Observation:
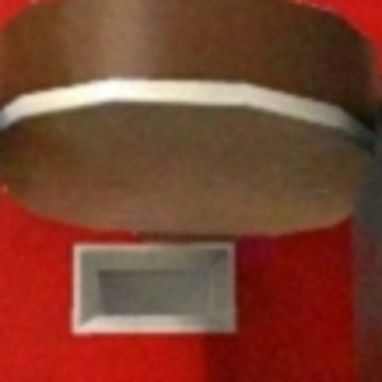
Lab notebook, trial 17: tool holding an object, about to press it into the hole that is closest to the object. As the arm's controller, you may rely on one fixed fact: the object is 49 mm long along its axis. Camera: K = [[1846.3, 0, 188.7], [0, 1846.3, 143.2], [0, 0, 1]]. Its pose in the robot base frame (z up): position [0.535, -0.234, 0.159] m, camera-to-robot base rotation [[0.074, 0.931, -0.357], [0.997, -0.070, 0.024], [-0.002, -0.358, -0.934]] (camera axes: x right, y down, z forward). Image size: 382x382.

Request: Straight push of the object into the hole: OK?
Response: Not yet. Swing the object's rear end 4° away from the camera, pivoting on its bottom. Turn it 3° counterclockwise, as seen from its rear end. Shift the object 3.2 mm left and 4.3 mm towards the camera. Then slide it straight in.

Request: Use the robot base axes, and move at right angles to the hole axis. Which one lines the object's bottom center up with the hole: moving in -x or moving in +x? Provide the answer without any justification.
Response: +x

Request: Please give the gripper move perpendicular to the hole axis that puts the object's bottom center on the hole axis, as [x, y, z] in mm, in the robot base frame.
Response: [4.2, -3.4, 0.0]

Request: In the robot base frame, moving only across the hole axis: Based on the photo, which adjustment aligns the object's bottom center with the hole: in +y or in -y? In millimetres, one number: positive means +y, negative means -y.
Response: -3.4

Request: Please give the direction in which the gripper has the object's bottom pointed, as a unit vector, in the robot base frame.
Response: [-0.07, 0.01, -1.00]

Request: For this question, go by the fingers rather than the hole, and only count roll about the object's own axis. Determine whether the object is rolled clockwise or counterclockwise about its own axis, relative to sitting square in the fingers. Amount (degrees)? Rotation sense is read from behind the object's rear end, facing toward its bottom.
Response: Counterclockwise, 1°

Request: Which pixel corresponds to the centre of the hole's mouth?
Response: (154, 287)

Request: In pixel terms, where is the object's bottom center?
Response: (189, 233)

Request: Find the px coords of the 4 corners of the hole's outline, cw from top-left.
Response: (86, 256), (222, 254), (223, 319), (85, 321)

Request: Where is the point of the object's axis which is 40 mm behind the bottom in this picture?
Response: (182, 88)

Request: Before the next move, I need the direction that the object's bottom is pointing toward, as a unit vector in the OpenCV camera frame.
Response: [0.01, 0.29, 0.96]

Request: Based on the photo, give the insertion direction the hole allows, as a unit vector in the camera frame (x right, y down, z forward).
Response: [0.00, 0.36, 0.93]

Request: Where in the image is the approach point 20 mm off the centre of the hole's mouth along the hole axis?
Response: (148, 213)

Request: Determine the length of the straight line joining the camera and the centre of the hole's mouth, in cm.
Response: 16.1 cm

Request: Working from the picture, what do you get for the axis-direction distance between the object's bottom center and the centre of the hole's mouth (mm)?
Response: 1.6 mm

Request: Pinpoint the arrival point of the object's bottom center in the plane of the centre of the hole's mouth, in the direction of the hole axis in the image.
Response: (189, 238)
